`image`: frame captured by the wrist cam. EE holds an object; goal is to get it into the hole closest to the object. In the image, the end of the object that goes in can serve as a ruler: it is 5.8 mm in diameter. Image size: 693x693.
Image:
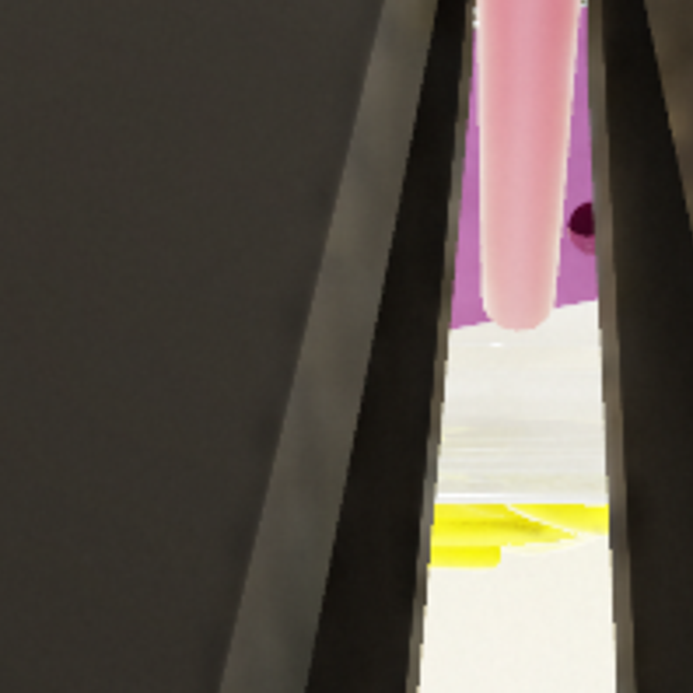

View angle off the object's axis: 25 deg
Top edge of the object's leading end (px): (518, 269)

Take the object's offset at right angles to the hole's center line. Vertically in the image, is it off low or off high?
High

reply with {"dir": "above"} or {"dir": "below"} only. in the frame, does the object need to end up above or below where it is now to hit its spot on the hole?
{"dir": "below"}
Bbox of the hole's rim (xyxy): [568, 200, 622, 255]
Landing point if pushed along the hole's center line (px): (511, 206)
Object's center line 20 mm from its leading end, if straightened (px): (521, 347)
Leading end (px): (518, 302)
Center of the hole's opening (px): (595, 228)
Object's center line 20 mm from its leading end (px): (522, 176)

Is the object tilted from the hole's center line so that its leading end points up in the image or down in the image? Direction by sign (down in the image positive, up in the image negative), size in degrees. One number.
33

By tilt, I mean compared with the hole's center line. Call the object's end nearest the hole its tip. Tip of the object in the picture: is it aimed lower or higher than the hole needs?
lower
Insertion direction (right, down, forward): [-0.04, 0.02, 1.00]
